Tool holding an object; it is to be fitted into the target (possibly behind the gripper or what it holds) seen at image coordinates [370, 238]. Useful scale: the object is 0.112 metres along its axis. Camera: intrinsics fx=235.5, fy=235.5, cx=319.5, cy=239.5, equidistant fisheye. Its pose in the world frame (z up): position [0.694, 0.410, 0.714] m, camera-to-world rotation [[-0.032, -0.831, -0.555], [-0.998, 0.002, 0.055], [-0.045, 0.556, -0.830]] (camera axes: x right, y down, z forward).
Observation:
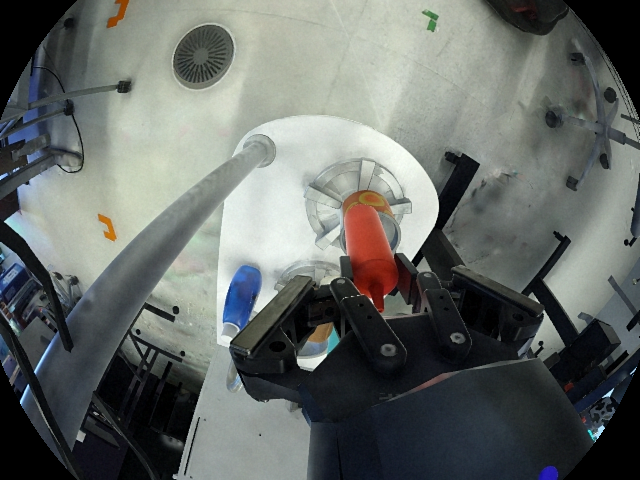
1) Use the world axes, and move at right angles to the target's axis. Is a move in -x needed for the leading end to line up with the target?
yes

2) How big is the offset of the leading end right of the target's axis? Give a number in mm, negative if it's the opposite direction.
-4.7

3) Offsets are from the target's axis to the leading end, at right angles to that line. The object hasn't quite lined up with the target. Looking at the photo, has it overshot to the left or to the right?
It has overshot to the left.

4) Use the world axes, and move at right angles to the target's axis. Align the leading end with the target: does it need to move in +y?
no

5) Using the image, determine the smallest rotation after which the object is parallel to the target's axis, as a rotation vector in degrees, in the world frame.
[0, 0, 0]

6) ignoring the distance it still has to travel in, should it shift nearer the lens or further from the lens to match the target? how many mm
further from the lens, 26.9 mm

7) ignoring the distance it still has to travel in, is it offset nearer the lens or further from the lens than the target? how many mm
nearer the lens, 26.9 mm

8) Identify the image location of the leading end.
(361, 219)

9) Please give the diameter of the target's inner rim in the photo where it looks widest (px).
55 px

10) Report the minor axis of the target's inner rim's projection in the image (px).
46 px

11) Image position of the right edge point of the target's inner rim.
(397, 232)

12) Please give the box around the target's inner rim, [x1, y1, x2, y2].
[342, 214, 397, 260]

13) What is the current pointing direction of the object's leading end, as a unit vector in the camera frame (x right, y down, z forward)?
[0.04, -0.56, 0.83]

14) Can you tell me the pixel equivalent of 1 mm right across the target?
1.0

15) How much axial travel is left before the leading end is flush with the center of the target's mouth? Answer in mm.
2.6 mm

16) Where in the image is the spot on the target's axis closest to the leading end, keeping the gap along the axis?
(371, 240)

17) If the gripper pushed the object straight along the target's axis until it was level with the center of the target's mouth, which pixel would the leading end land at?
(361, 218)
